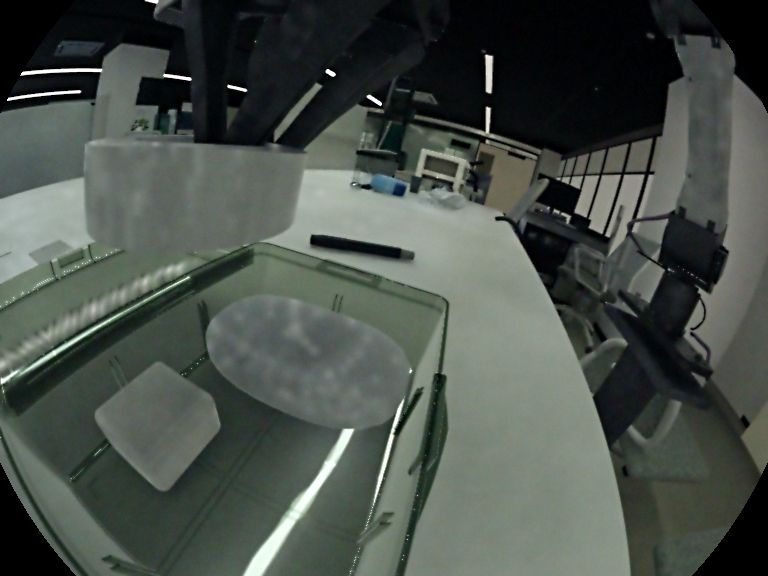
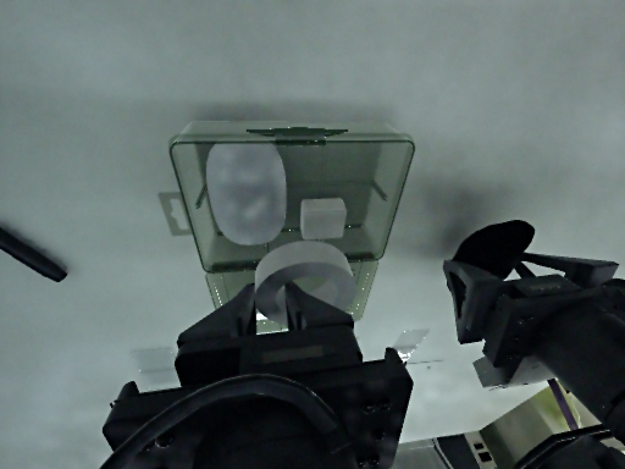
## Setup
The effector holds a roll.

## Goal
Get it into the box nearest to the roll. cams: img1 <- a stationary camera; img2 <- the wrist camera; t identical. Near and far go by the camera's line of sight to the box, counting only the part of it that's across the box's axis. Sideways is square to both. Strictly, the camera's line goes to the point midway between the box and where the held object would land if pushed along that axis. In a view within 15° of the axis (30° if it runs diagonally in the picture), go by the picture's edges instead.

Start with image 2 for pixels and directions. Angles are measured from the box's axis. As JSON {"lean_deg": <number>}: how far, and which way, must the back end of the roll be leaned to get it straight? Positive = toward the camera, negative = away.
{"lean_deg": -2.9}
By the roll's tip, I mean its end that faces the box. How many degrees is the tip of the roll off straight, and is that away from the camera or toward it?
2.9°, away from the camera
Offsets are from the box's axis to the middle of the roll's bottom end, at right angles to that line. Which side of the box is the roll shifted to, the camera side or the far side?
The far side, 25.9 mm.
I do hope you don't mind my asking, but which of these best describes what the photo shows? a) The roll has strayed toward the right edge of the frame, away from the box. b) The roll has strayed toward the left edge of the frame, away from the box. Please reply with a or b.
b
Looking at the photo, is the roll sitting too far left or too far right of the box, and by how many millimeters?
Too far left, 5.4 mm
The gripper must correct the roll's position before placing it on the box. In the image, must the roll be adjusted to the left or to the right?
To the right
